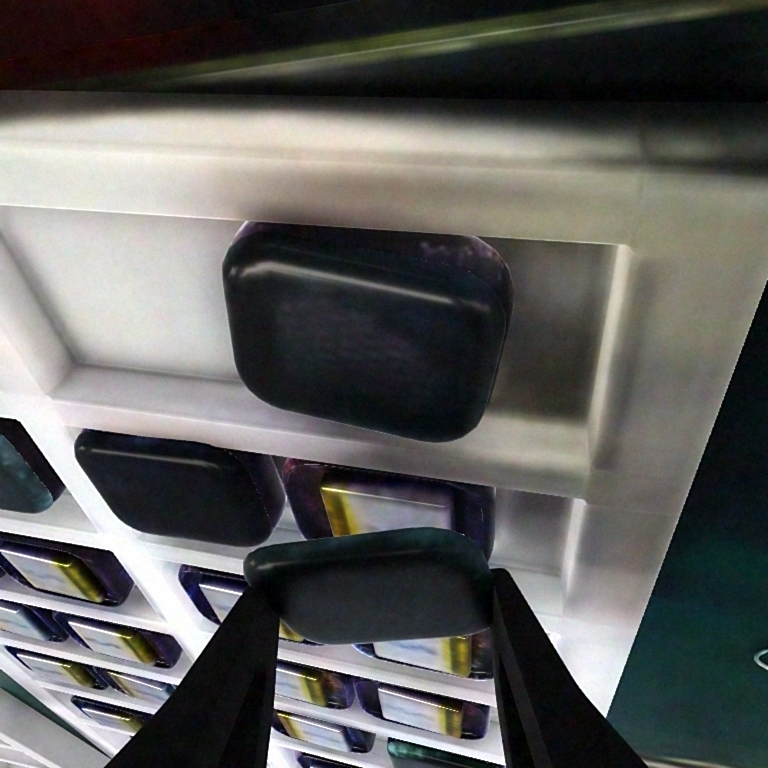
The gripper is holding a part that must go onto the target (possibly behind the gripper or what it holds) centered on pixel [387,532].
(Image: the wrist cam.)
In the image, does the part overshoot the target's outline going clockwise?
No.
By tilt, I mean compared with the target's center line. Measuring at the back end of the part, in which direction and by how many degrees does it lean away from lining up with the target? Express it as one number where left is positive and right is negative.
-10.4°
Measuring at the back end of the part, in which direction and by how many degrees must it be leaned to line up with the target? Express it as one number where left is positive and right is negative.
+10.4°
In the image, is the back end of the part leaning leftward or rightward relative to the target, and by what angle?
Rightward, 10.4°
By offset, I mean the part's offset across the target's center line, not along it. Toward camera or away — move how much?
8.6 mm away from the camera.
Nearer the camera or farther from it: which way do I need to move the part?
Farther from it.
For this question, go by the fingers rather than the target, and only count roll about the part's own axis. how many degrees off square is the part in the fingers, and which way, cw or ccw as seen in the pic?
14.9° ccw
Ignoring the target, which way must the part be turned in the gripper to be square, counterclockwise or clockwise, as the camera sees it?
It must be turned clockwise in the gripper.
